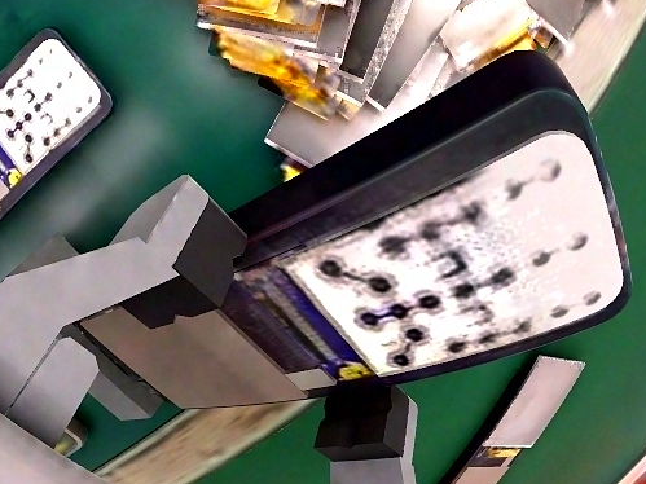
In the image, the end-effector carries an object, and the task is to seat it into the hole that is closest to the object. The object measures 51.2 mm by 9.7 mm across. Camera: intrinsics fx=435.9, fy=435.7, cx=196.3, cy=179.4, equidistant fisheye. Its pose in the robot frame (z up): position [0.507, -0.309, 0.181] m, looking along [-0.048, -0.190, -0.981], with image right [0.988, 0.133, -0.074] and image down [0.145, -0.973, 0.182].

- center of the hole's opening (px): (98, 331)
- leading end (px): (125, 356)
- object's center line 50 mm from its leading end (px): (235, 332)
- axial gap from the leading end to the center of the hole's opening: 26.4 mm
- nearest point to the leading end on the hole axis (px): (126, 314)
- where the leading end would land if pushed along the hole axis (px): (96, 367)
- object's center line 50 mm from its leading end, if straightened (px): (215, 318)
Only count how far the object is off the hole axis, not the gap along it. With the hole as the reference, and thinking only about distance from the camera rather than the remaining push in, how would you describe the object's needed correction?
Further from the camera
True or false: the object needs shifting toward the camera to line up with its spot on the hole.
False
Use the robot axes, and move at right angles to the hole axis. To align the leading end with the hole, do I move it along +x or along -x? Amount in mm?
-x, 2.5 mm
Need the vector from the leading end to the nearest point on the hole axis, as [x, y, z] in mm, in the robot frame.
[-2.5, 9.8, -10.0]
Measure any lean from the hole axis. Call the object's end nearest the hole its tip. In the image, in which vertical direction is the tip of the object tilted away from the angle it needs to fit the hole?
Up
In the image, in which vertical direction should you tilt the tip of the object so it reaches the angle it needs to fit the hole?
Down
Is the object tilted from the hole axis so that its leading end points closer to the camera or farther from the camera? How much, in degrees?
closer, 4°
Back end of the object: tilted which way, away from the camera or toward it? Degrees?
Away from the camera, 4°
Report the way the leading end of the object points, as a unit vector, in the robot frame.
[-0.59, -0.61, -0.52]
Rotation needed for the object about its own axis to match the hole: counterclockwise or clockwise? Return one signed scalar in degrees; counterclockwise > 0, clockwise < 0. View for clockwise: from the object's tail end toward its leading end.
-5
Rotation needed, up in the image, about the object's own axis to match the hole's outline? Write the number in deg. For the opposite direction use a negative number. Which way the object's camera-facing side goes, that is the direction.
5
